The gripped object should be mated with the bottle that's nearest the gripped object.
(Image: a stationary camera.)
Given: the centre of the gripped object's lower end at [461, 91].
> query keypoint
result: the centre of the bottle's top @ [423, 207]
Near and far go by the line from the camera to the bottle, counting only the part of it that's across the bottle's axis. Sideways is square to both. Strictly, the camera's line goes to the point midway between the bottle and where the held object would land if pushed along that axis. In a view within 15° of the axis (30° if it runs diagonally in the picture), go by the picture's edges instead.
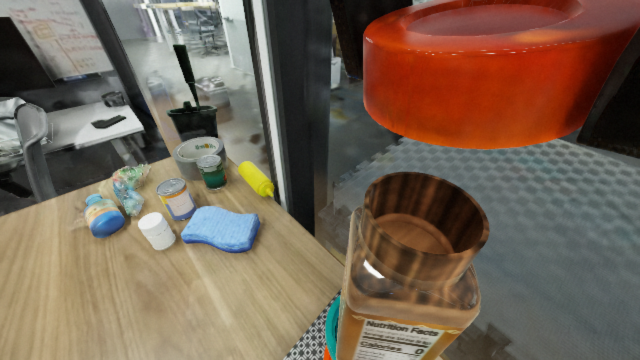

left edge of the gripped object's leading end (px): [369, 85]
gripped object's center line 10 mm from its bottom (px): [472, 43]
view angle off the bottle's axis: 49 deg
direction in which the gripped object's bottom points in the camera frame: [0.17, 0.72, 0.67]
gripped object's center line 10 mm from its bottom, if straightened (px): [479, 42]
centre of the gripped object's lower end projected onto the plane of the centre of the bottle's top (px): [420, 202]

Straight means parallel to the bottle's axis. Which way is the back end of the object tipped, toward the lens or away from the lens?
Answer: Toward the lens

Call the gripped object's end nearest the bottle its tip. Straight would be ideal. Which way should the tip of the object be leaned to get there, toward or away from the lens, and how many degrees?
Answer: Toward the lens, 8°

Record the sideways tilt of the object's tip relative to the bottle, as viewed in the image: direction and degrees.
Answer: Right, 6°

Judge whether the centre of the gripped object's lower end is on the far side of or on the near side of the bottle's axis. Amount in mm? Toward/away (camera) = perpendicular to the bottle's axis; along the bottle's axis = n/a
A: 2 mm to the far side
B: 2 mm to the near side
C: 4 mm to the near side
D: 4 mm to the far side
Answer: A
